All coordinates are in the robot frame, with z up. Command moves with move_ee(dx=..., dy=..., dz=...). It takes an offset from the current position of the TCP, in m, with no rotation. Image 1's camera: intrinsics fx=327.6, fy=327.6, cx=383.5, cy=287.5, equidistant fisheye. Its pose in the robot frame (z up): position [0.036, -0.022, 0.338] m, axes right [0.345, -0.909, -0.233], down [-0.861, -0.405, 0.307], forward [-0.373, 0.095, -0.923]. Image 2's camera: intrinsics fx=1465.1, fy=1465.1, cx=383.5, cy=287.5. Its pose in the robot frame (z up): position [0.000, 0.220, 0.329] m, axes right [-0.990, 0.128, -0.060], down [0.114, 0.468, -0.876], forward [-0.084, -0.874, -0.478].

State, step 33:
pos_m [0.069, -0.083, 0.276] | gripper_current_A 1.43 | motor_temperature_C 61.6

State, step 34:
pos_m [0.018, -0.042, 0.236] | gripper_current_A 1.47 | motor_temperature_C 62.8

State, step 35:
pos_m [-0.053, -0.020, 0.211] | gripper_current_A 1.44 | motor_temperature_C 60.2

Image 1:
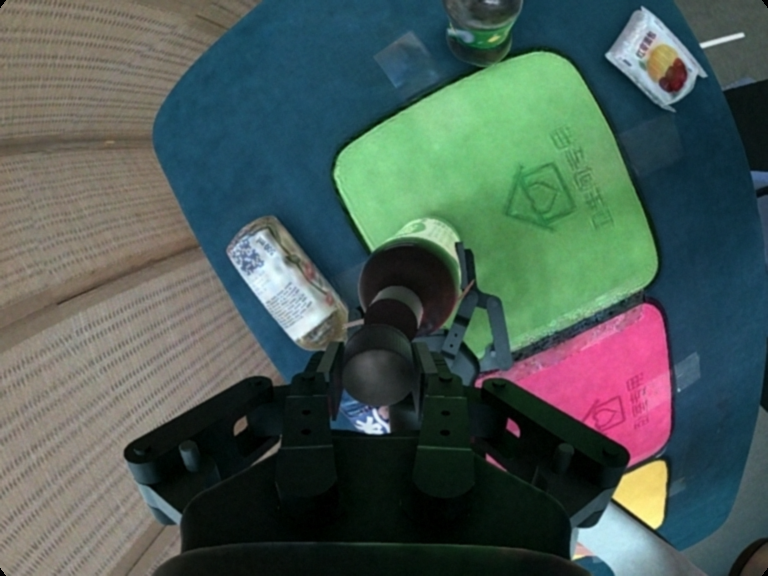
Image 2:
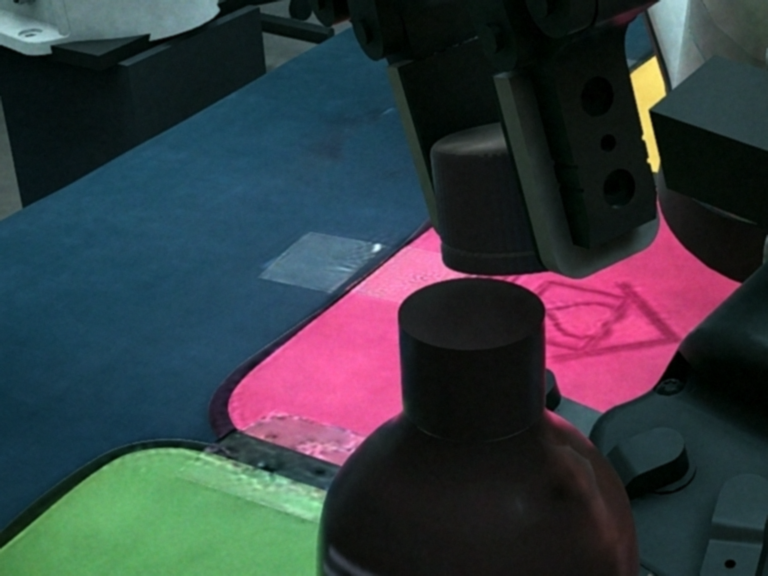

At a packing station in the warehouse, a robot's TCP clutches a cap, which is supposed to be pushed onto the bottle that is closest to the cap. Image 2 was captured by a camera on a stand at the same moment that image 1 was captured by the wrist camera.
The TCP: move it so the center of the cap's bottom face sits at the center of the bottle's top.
move_ee(dx=0.012, dy=0.000, dz=-0.010)
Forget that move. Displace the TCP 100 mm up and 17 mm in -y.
move_ee(dx=0.000, dy=-0.017, dz=0.100)
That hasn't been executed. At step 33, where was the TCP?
[0.069, -0.083, 0.276]
